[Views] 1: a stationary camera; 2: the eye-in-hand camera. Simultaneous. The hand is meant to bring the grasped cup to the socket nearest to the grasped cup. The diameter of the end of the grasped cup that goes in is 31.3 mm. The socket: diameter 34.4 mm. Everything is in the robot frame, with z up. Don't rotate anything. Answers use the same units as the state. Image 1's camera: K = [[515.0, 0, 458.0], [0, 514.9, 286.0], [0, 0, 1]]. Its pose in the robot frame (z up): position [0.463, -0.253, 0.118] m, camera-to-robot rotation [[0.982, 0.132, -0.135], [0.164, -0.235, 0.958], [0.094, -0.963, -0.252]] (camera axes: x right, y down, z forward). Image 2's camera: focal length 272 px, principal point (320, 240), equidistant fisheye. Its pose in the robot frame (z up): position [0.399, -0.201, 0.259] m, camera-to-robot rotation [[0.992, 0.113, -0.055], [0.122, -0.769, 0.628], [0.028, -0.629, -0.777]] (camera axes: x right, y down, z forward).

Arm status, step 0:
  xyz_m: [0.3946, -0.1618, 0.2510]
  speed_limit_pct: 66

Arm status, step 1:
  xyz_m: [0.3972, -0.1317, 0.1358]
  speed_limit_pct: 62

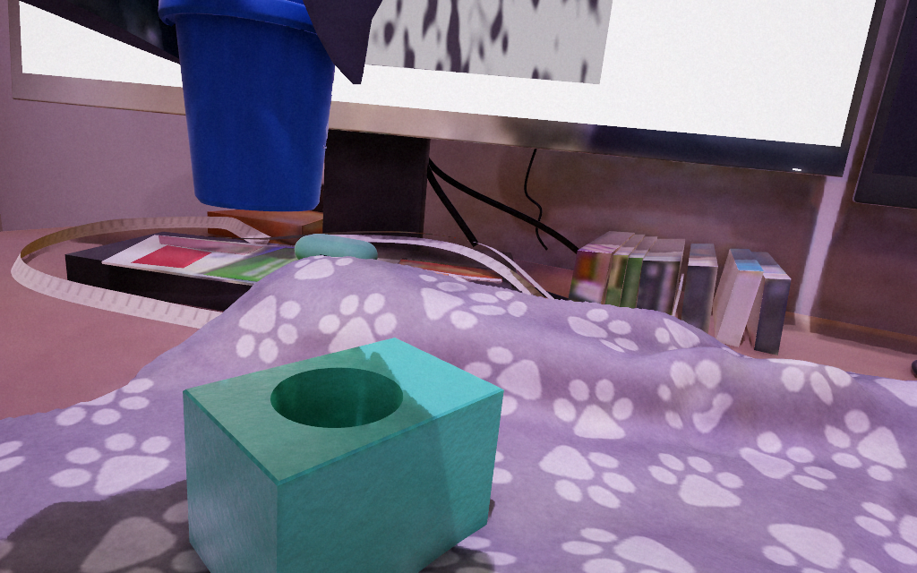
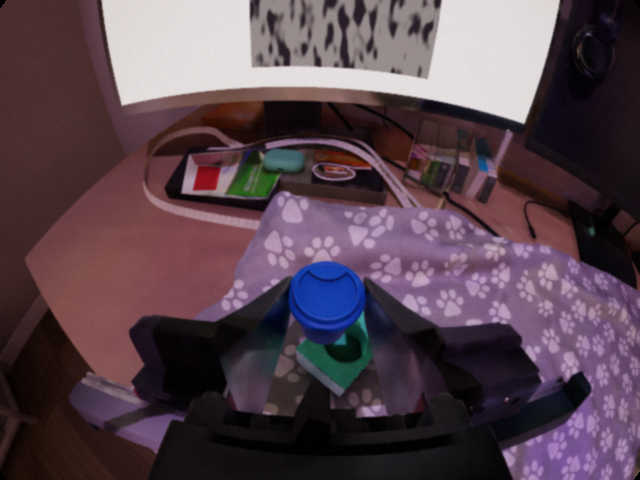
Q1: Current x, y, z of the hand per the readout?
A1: [0.3972, -0.1317, 0.1358]
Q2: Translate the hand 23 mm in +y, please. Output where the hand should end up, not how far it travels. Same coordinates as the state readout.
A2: [0.3972, -0.1087, 0.1358]
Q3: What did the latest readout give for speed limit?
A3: 62%
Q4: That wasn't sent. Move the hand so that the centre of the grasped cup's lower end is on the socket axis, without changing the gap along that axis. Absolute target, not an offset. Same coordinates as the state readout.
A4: [0.4160, -0.1250, 0.1358]
